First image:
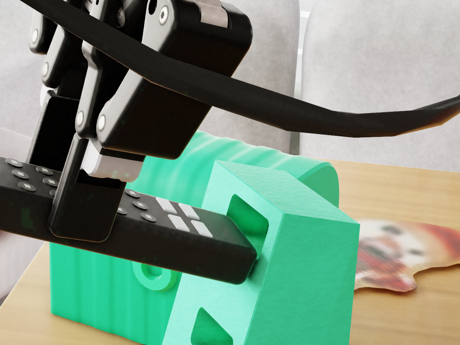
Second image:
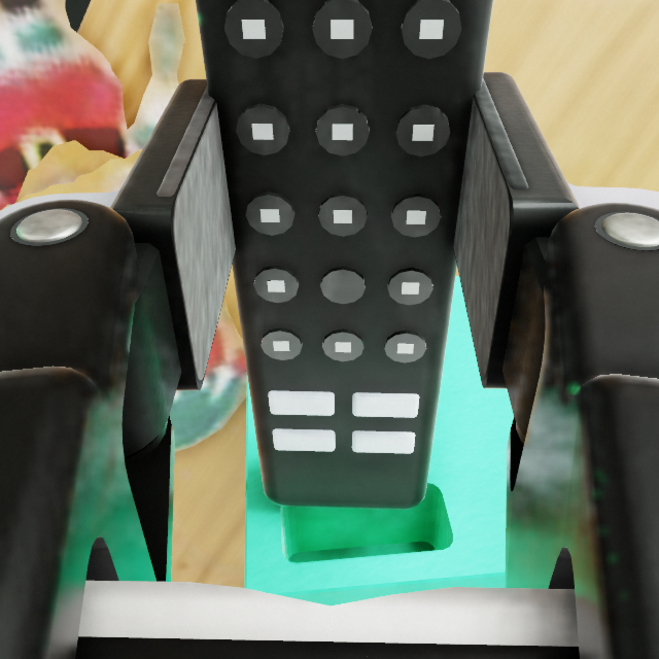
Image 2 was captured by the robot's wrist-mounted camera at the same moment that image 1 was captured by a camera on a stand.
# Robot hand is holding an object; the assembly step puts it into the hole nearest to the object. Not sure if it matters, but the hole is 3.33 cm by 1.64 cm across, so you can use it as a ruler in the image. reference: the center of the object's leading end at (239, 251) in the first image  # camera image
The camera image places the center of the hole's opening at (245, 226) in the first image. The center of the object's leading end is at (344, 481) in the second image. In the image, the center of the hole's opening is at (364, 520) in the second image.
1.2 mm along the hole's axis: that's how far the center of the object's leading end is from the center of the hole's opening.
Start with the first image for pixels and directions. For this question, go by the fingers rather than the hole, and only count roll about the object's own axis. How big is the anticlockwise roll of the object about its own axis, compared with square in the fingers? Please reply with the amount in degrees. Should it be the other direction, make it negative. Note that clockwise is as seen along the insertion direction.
-1
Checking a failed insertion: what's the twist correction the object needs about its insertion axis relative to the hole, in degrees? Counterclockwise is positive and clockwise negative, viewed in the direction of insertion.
7°
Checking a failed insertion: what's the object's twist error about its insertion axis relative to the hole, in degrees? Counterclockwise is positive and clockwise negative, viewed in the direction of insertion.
-7°
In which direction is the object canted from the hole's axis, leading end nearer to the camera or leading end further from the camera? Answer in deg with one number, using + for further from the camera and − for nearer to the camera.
+1
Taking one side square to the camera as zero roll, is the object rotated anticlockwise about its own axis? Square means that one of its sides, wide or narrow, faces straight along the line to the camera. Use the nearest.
No
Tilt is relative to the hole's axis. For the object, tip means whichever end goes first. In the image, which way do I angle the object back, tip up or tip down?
Tip up
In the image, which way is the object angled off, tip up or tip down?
Tip down
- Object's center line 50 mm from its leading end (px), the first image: (126, 223)
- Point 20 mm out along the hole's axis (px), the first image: (200, 219)
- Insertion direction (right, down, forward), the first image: [0.87, 0.14, 0.48]
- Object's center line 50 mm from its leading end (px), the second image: (344, 299)
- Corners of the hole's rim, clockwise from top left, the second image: (280, 495), (439, 481), (456, 548), (282, 564)
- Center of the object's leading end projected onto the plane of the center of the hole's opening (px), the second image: (345, 484)
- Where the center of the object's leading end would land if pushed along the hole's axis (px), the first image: (241, 251)
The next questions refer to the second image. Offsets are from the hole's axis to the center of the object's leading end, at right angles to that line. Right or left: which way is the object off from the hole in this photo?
It's off to the left.
